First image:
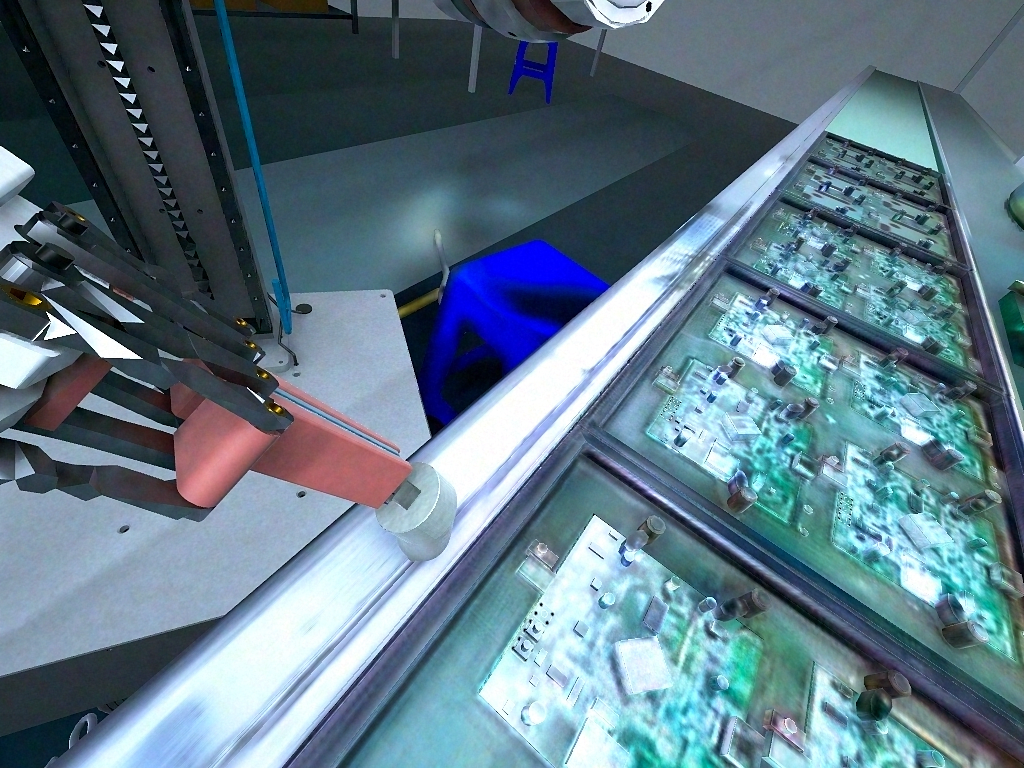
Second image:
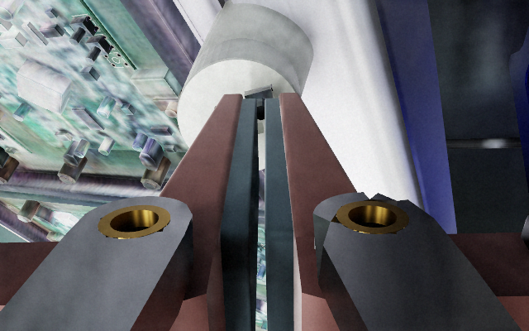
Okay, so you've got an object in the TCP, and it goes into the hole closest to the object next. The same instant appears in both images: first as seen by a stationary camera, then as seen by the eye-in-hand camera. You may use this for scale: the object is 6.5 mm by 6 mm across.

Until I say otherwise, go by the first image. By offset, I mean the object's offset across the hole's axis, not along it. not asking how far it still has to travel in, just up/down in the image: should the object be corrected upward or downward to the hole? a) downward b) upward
b

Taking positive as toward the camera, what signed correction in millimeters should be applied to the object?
+7 mm

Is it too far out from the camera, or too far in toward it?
Too far out from the camera, 7 mm.

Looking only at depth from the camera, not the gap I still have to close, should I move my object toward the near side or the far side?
Toward the near side.
